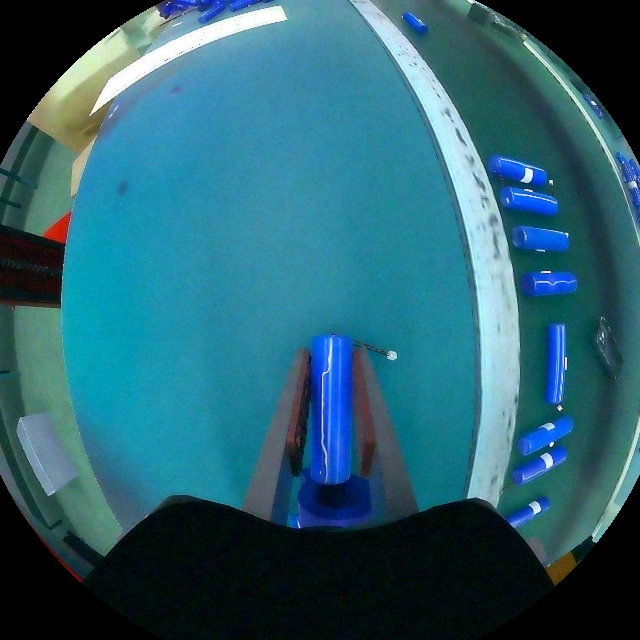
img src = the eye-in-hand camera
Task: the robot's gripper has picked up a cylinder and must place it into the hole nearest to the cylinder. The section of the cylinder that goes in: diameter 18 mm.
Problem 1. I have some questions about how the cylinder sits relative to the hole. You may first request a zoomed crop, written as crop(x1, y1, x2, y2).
crop(230, 370, 480, 620)
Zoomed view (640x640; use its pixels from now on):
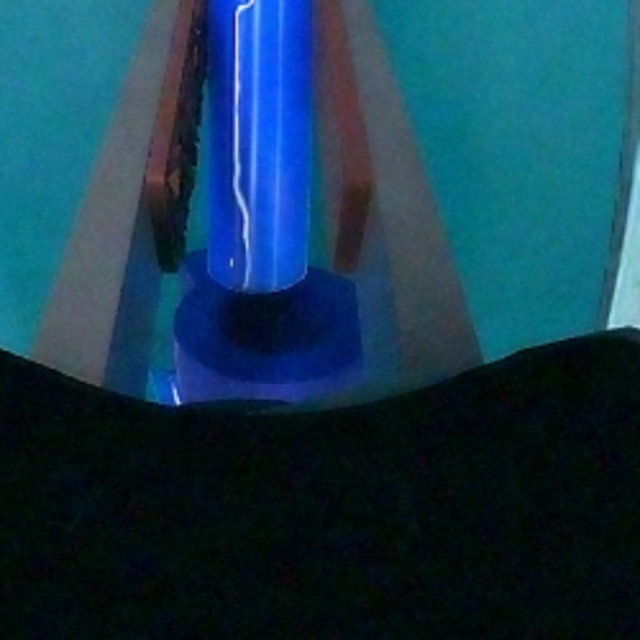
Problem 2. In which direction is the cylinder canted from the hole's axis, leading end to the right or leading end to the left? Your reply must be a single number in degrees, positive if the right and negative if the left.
-1
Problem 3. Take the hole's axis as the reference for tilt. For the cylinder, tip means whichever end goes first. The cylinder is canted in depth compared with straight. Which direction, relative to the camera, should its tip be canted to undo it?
Away from the camera
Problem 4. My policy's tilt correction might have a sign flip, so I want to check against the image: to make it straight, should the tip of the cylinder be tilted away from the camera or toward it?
The tip should be tilted away from the camera.
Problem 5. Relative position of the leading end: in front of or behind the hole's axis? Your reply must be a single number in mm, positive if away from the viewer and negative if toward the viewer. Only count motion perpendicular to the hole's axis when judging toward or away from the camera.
0.1
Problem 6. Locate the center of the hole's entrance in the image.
(276, 316)
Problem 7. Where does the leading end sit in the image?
(257, 273)
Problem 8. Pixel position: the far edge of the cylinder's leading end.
(257, 253)
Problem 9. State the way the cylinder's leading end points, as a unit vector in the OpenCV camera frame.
[-0.01, 0.99, -0.16]
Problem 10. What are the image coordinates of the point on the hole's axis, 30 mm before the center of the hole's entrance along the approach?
(278, 187)
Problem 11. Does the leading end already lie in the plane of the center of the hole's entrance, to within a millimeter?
No
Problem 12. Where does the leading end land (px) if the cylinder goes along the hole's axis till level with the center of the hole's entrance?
(257, 316)
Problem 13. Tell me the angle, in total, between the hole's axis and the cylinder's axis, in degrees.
8
